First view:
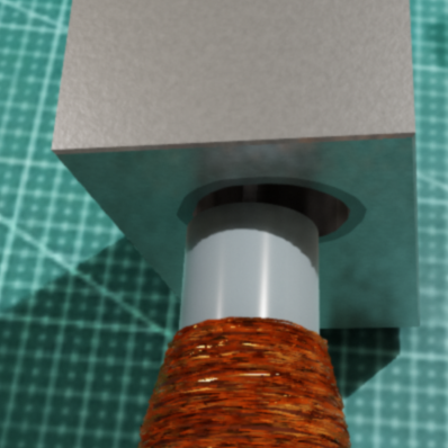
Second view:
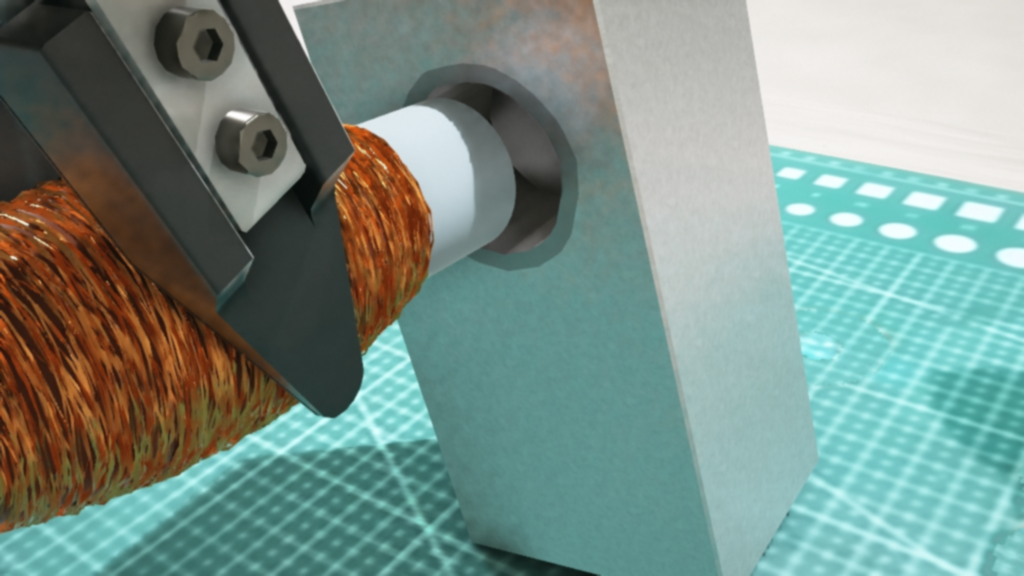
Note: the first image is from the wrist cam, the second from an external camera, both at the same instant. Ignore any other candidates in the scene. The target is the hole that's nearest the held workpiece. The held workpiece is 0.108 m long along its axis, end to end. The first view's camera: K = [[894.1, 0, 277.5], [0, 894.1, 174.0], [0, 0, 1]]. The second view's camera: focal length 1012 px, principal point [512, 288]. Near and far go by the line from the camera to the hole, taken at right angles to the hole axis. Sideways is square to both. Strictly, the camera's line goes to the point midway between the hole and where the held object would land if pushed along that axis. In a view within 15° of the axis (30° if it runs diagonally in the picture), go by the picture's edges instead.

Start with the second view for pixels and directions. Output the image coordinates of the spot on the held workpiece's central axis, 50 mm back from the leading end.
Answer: [204, 288]
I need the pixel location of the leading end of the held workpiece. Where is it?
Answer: [451, 174]
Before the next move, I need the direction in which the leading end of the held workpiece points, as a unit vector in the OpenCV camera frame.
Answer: [0.57, -0.36, 0.74]
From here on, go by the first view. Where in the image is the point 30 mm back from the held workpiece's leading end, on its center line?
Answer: [246, 390]
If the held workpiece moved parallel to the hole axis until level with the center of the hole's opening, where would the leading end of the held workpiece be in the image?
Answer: [253, 213]
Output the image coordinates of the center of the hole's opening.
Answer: [271, 214]
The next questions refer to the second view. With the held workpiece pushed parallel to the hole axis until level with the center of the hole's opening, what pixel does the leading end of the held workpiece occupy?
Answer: [466, 165]
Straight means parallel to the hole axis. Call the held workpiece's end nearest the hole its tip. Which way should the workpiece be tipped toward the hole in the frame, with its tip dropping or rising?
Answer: rising
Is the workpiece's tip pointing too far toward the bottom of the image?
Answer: Yes
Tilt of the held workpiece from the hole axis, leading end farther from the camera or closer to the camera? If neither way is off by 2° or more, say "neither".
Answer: Farther
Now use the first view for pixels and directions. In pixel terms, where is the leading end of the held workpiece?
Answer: [252, 234]
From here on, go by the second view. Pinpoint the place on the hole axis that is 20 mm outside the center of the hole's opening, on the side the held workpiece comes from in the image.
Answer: [406, 221]
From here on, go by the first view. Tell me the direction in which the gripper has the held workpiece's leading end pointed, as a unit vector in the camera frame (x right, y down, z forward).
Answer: [0.02, -0.86, 0.51]
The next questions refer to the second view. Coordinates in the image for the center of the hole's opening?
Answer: [484, 170]
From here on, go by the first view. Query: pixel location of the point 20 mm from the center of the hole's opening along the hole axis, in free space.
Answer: [268, 317]
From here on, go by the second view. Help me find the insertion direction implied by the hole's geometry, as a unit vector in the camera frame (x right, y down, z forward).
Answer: [0.56, -0.46, 0.69]
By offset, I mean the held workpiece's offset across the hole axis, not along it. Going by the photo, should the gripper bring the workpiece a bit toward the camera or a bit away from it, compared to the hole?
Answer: A bit toward the camera, 2.6 mm.
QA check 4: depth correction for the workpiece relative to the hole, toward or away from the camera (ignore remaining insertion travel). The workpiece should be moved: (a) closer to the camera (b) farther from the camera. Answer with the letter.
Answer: a
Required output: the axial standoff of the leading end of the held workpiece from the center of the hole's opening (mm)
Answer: 4.1 mm
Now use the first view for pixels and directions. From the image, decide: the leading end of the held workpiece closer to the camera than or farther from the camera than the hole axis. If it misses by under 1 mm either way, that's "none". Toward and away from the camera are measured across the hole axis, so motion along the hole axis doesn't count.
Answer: none
